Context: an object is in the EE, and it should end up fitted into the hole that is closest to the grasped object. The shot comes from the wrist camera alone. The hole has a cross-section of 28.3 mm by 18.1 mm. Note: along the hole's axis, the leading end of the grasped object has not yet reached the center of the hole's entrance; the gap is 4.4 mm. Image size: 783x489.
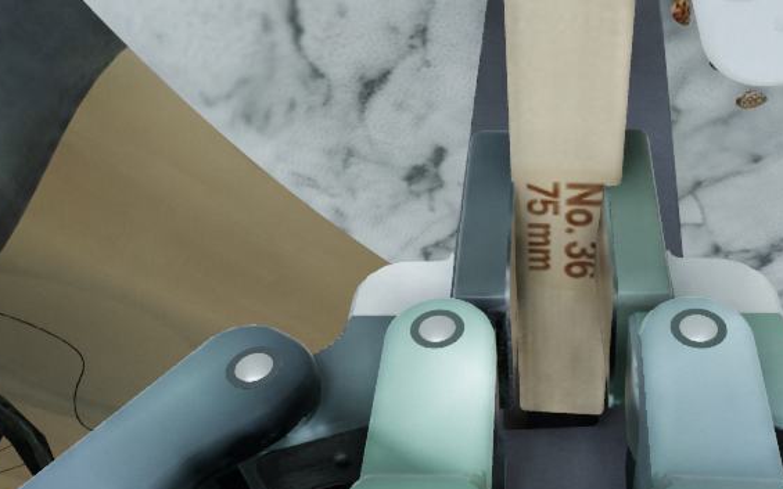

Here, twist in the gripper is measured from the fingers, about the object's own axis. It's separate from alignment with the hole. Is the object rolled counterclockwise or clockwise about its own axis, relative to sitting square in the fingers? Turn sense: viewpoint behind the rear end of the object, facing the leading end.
clockwise

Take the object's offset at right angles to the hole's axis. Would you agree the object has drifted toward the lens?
Yes

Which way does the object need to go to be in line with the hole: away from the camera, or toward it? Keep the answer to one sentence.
It needs to go away from the camera.

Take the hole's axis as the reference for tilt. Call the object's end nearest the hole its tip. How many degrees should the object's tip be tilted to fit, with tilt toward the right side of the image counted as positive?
11.3°

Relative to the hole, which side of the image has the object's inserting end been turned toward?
Left

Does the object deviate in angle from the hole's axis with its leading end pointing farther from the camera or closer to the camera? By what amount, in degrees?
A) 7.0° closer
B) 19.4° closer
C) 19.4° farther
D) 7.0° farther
A

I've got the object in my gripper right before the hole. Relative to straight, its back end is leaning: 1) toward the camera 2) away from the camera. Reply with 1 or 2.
2

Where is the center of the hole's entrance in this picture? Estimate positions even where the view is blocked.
[552, 363]

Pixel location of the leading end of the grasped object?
[565, 362]

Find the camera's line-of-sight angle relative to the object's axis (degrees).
42.5°

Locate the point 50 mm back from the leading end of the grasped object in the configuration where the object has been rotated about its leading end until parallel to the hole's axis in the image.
[510, 164]

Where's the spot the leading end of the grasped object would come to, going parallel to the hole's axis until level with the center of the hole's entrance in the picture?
[568, 375]
